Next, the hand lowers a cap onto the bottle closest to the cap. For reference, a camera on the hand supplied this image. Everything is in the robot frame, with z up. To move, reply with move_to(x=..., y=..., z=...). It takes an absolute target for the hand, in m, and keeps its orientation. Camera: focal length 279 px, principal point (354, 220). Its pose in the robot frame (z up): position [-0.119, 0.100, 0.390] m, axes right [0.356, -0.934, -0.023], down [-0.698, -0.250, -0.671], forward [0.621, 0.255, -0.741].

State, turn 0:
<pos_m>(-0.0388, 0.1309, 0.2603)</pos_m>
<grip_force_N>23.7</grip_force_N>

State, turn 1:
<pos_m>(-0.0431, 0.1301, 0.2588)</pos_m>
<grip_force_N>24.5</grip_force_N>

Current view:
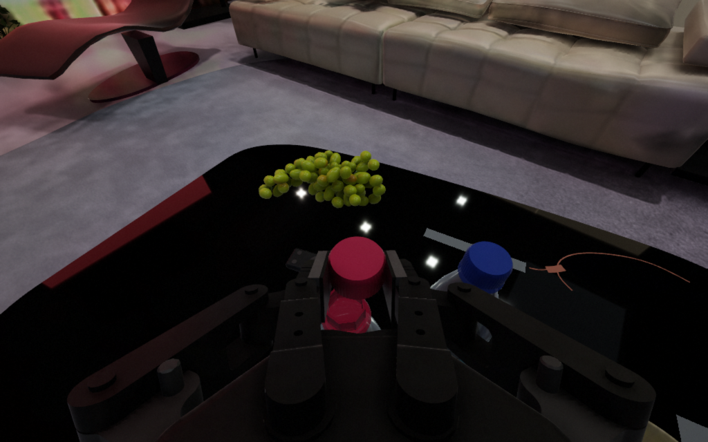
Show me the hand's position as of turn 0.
(-0.0388, 0.1309, 0.2603)
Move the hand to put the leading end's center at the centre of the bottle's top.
move_to(x=-0.0514, y=0.1350, z=0.2361)
